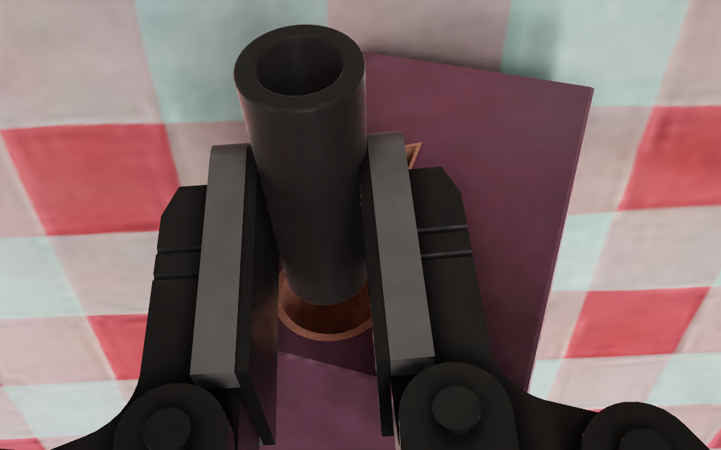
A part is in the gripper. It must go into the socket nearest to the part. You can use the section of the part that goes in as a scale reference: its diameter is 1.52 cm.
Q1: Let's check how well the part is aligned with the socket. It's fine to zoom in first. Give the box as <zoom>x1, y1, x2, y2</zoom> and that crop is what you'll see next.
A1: <zoom>150, 50, 550, 450</zoom>
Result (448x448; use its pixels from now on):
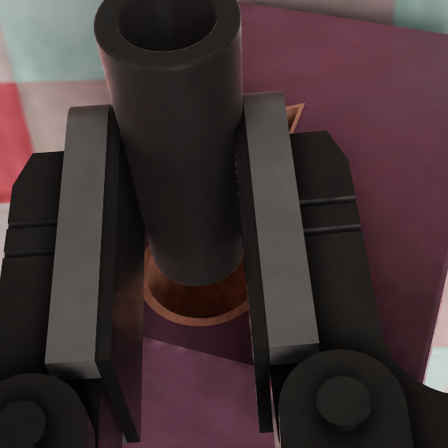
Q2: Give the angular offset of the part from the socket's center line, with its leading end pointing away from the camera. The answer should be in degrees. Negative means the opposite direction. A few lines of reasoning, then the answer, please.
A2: If it were straight, the part would be seen about 38° from end-on
It's seen about 35° from end-on
Its tail end leans 38 - 35 = 3° nearer to the camera, so its leading end points further from the camera
Final answer: 3
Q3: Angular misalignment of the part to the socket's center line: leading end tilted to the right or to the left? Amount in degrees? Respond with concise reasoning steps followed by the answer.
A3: Leading end at (199, 249)
30 mm back along its center line: (179, 109)
If it were straight, that would be at (176, 101)
The difference has a component of 2.2 px to the right
At about 8.17 px/mm, that's 2.2 / 8.17 = 0.3 mm
Its tail end leans asin(0.3 / 30) = 1° that way, so its leading end points to the left
Final answer: Left, 1°
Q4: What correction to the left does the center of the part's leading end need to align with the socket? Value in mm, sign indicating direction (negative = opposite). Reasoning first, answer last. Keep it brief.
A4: Leading end at (199, 249), socket at (203, 269)
Gap along the axis ≈ 5.4 mm
Pushed straight in, it lands at (202, 270)
Its miss has a component of 1.4 px to the left
Scale that way ≈ 6.53 px/mm
Offset = 1.4 / 6.53 = 0.2 mm
Final answer: -0.2
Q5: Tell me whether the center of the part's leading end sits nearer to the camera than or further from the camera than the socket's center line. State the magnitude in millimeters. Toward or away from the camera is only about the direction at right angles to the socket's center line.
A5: Nearer, 0.1 mm
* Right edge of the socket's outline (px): (260, 260)
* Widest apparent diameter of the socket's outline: 115 px
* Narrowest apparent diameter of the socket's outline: 92 px
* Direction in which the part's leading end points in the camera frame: [0.05, 0.62, 0.79]
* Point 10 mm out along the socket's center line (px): (197, 229)
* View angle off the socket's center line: 36°
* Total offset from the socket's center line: 0.2 mm
